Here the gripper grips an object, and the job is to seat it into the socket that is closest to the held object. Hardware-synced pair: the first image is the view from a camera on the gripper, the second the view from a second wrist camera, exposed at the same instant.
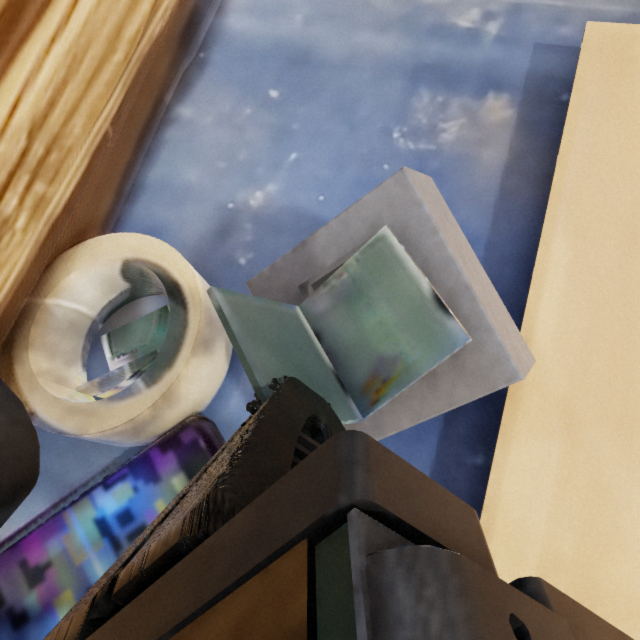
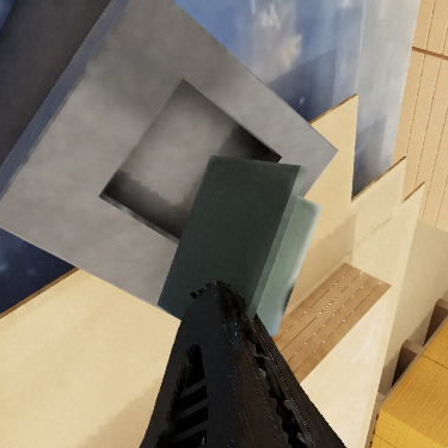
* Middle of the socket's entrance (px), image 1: (365,310)
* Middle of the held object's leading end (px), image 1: (375,323)
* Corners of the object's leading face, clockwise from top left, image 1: (297,311), (388,226), (472,339), (361,422)
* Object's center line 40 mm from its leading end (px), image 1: (300,306)
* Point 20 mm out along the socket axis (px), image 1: (341,317)
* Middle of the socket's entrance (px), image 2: (195,175)
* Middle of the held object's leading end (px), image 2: (243,252)
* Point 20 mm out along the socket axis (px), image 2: (213,193)
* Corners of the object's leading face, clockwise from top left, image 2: (210,154), (319,206), (272,334), (156,304)
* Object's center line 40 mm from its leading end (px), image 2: (325,282)
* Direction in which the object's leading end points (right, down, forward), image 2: [-0.57, -0.24, 0.79]
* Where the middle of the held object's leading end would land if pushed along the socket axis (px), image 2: (213,219)
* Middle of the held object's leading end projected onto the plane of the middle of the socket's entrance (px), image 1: (408,312)
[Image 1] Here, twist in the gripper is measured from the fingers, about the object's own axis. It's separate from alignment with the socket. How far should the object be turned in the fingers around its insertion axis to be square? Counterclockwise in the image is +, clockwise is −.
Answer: 2.1°
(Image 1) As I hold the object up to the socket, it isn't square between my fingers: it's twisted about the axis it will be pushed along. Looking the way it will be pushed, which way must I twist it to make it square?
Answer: Counterclockwise
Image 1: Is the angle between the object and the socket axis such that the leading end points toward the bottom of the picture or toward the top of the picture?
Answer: Down
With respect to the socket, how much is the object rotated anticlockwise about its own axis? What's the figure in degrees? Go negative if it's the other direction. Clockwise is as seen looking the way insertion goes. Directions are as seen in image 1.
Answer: 11.0
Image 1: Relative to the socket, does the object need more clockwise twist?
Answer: Yes.
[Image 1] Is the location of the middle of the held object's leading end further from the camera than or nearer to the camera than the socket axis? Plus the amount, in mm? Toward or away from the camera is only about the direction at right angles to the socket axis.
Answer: Nearer, 16.4 mm
